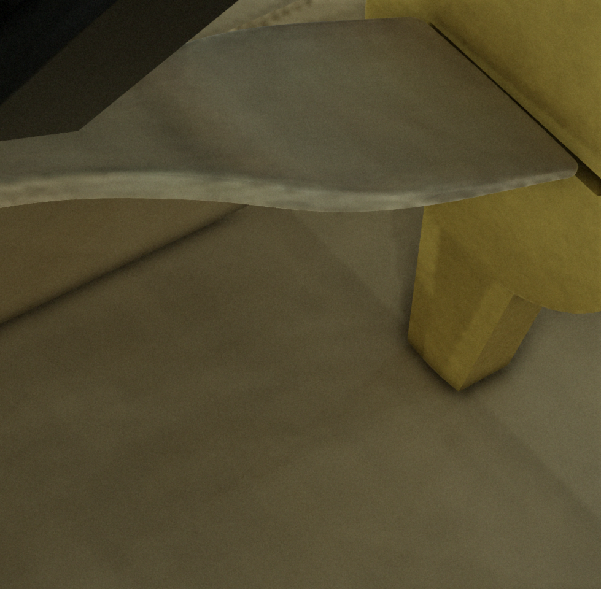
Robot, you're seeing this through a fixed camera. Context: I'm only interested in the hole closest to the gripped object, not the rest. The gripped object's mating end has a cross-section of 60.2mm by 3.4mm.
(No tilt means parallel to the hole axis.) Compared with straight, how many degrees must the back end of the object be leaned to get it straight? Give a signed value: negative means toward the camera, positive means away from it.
+11°
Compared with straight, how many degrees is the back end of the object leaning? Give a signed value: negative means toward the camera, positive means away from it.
-11°
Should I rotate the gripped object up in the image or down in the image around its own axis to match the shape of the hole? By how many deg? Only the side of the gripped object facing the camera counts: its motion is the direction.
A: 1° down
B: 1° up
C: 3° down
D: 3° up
C
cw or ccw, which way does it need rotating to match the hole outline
cw
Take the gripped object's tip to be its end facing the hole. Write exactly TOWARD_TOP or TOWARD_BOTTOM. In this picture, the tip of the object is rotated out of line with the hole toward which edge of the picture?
TOWARD_BOTTOM
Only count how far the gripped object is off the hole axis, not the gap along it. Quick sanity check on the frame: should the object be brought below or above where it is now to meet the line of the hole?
Below
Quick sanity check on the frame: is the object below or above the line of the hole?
Above
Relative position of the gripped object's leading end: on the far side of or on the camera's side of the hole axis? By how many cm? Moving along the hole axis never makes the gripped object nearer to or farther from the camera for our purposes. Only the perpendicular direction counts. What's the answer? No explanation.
Camera's side, 0.67 cm
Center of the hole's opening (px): [511, 106]
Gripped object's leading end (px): [500, 93]
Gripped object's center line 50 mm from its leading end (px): [338, 115]
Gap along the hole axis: 0.63 cm
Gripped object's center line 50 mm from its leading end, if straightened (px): [331, 173]
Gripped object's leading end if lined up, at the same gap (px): [491, 116]
